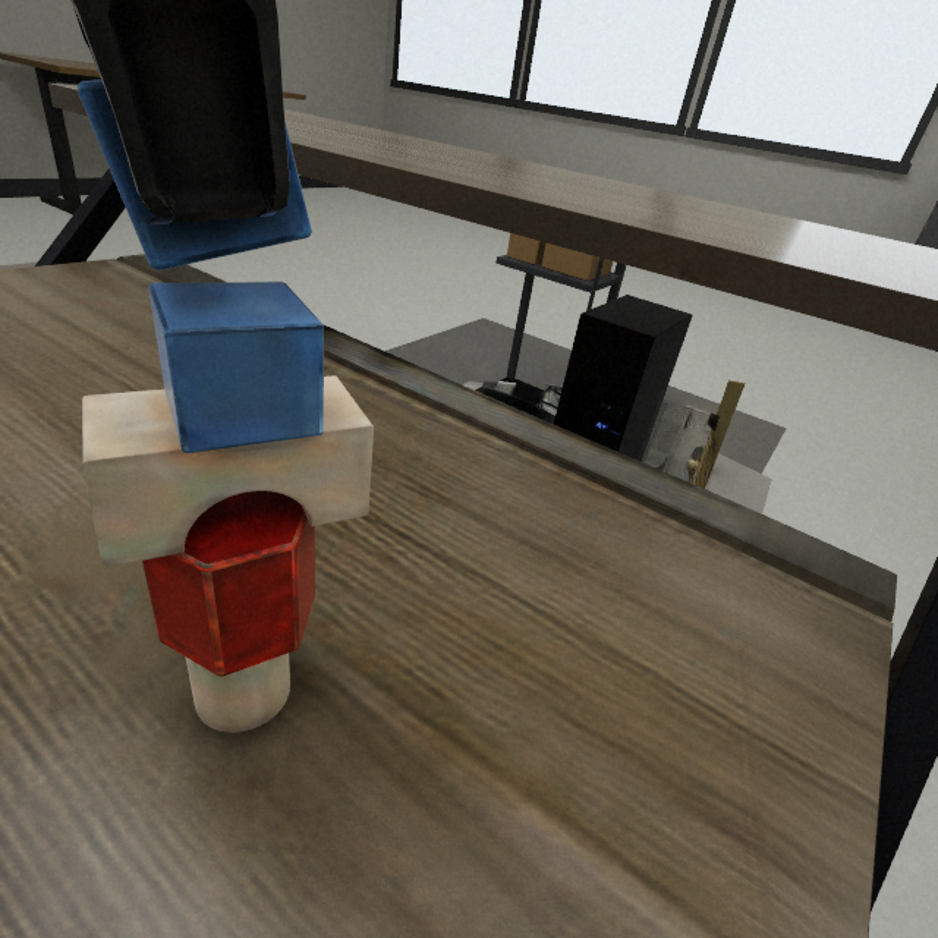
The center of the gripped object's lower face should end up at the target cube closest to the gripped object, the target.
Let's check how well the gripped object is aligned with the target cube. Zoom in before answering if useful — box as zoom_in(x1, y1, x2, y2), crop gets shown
zoom_in(50, 100, 350, 400)
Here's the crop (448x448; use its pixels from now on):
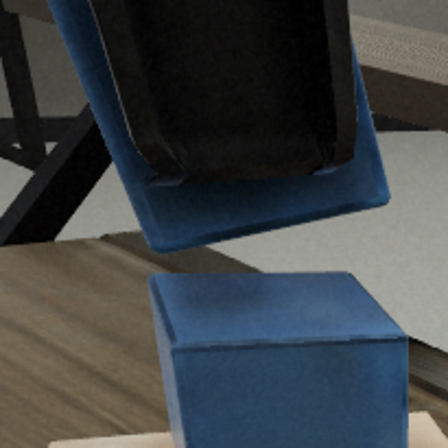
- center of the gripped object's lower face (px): [262, 210]
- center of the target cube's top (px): [274, 302]
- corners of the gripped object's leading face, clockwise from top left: [140, 213], [347, 171], [396, 205], [150, 259]
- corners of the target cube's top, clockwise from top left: [144, 271], [354, 269], [411, 335], [168, 346]
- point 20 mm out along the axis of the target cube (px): [262, 150]
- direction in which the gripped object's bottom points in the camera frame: [0.10, 0.81, 0.58]
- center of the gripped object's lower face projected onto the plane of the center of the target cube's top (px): [268, 289]
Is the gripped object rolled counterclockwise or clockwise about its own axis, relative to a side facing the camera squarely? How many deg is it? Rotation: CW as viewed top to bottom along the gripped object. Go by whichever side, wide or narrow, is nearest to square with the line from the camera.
counterclockwise, 4°
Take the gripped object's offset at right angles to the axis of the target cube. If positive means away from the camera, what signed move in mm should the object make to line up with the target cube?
-5.7 mm
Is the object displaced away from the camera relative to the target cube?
Yes
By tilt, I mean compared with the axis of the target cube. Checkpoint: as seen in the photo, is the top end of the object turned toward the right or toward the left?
left
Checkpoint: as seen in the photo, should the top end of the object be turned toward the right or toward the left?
right
